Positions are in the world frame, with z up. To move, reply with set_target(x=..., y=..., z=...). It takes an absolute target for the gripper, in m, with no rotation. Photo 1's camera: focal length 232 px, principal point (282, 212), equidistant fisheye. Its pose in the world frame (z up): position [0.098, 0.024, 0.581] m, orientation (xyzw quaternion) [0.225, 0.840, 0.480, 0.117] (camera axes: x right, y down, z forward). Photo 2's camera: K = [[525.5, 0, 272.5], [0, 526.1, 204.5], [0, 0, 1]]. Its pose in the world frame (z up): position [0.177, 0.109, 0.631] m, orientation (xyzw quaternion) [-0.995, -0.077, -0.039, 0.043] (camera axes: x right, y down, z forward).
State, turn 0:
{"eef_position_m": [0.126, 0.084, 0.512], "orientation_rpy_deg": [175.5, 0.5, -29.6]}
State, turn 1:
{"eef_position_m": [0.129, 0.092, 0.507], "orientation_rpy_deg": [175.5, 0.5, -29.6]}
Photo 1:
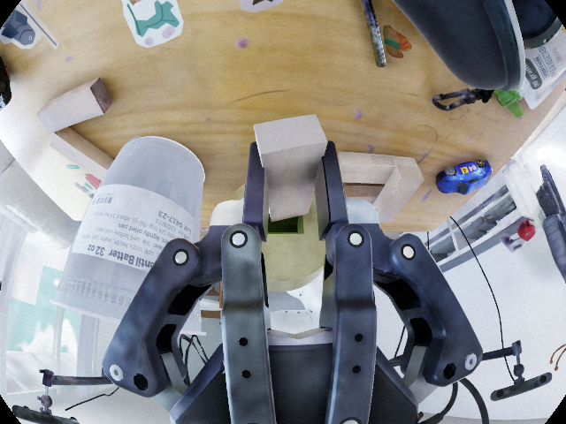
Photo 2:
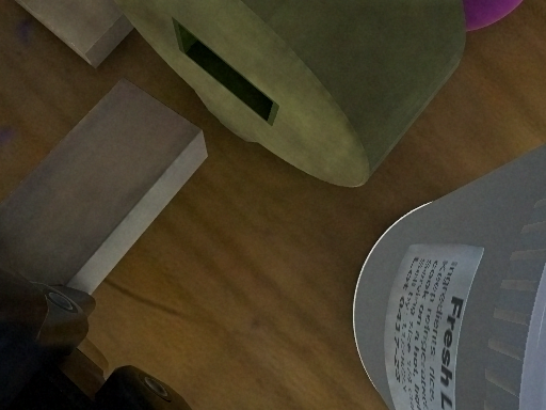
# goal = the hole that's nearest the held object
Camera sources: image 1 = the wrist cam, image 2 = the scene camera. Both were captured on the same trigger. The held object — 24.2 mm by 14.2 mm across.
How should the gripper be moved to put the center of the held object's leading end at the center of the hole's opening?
set_target(x=0.142, y=0.105, z=0.507)

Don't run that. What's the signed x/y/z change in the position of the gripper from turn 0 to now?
[0.003, 0.008, -0.005]

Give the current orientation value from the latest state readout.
[175.5, 0.5, -29.6]
